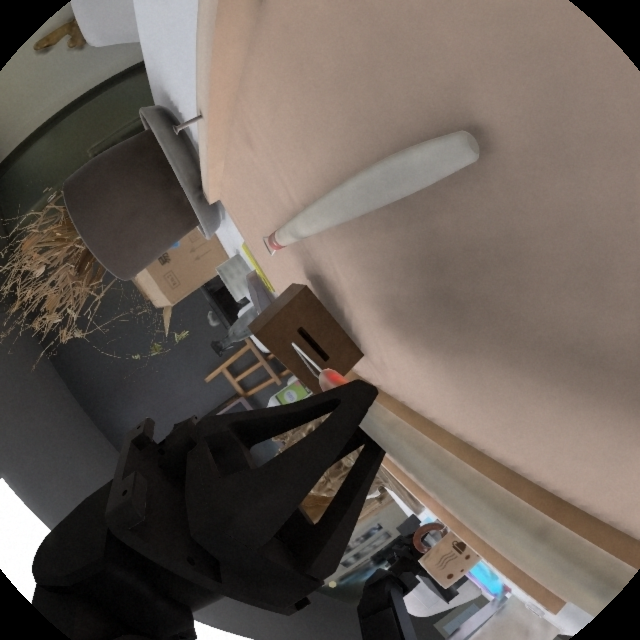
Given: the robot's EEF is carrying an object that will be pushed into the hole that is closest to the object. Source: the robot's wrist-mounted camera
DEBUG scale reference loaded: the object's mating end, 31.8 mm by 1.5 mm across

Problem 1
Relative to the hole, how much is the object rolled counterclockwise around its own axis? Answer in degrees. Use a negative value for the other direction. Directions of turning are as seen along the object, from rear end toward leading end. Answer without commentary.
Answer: -8
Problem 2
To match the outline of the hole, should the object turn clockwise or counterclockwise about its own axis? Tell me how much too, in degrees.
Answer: Counterclockwise, 8 deg
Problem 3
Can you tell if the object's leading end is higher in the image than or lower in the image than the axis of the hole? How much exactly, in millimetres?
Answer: Lower, 9.0 mm
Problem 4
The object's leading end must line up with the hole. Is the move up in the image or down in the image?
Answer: Up
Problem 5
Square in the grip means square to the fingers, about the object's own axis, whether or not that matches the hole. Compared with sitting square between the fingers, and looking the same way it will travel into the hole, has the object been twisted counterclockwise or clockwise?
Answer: counterclockwise
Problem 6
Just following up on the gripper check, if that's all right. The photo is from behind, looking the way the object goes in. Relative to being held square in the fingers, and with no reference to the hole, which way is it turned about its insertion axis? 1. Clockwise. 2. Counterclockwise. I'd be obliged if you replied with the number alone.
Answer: 2
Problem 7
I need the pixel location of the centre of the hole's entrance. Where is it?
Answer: (313, 344)
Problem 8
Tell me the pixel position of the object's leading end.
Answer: (302, 358)
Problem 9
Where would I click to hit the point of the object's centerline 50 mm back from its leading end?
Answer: (330, 382)
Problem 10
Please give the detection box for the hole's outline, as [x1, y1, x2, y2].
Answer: [296, 325, 330, 362]
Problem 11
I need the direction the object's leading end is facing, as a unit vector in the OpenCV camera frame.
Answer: [-0.37, -0.16, 0.91]
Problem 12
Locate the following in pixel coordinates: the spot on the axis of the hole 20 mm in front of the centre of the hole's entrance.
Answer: (324, 351)
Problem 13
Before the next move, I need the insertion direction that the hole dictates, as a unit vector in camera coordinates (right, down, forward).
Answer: [-0.38, -0.16, 0.91]
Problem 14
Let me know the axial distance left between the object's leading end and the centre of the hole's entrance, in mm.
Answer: 0.8 mm
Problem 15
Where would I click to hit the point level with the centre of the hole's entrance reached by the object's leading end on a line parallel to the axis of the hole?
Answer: (302, 357)
